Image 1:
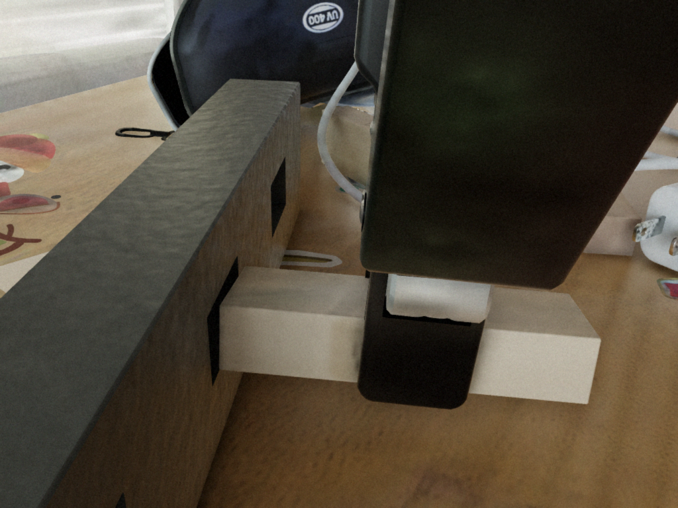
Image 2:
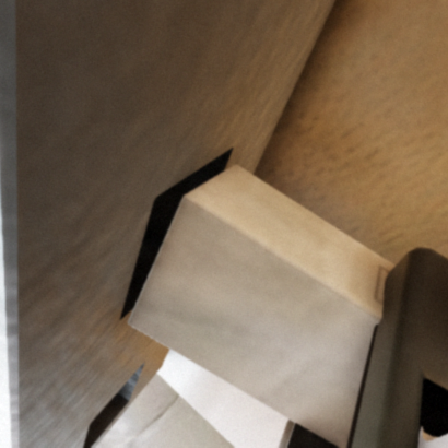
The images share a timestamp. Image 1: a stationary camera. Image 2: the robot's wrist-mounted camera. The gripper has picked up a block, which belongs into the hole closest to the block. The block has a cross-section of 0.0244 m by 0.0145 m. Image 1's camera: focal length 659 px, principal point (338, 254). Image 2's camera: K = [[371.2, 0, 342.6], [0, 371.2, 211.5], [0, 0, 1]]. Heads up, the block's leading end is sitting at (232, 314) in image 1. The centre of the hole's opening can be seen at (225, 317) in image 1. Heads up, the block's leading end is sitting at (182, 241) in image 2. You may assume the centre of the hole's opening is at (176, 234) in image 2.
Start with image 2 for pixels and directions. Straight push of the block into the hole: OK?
No. Twist the block 9° counterclockwise, as seen from its tail end. Then guide it straight in.
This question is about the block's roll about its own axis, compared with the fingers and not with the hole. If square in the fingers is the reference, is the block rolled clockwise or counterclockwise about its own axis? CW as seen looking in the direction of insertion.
Clockwise
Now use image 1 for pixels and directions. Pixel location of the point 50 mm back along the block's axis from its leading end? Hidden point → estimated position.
(462, 335)
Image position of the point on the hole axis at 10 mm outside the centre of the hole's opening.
(270, 320)
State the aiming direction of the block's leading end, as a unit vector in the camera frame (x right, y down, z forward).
[-1.00, -0.08, 0.05]
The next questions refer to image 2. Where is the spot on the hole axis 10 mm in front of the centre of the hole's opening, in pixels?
(232, 270)
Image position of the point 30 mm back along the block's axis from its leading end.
(351, 345)
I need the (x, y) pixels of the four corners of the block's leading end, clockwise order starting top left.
(182, 194), (235, 162), (182, 271), (125, 324)
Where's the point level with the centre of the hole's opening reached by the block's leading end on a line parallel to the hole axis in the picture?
(173, 235)
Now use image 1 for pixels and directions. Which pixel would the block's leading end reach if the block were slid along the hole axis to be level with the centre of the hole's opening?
(225, 314)
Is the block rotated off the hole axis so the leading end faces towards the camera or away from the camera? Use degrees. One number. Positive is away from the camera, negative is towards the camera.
-1
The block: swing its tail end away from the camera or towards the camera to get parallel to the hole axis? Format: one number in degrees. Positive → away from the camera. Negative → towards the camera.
-1
